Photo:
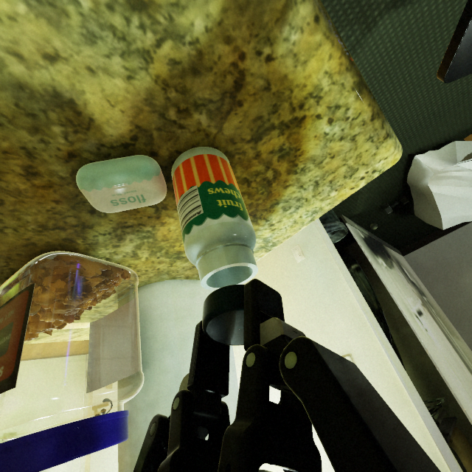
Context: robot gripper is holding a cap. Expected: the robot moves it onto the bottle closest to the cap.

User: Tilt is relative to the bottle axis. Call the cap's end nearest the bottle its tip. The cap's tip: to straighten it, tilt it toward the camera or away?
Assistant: Toward, by 19°.
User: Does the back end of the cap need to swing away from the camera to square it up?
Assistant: Yes
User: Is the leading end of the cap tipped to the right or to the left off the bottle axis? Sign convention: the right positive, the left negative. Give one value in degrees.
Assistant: 10
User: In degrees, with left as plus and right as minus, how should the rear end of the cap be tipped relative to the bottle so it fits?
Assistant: -10°
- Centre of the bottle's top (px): [230, 277]
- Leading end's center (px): [237, 306]
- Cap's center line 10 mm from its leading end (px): [238, 321]
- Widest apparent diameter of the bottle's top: 59 px
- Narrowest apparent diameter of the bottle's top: 23 px
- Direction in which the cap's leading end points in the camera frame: [-0.04, -0.64, 0.77]
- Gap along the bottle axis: 20.5 mm
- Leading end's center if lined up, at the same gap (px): [238, 308]
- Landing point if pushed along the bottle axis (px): [229, 275]
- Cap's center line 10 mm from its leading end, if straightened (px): [242, 323]
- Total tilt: 21 degrees
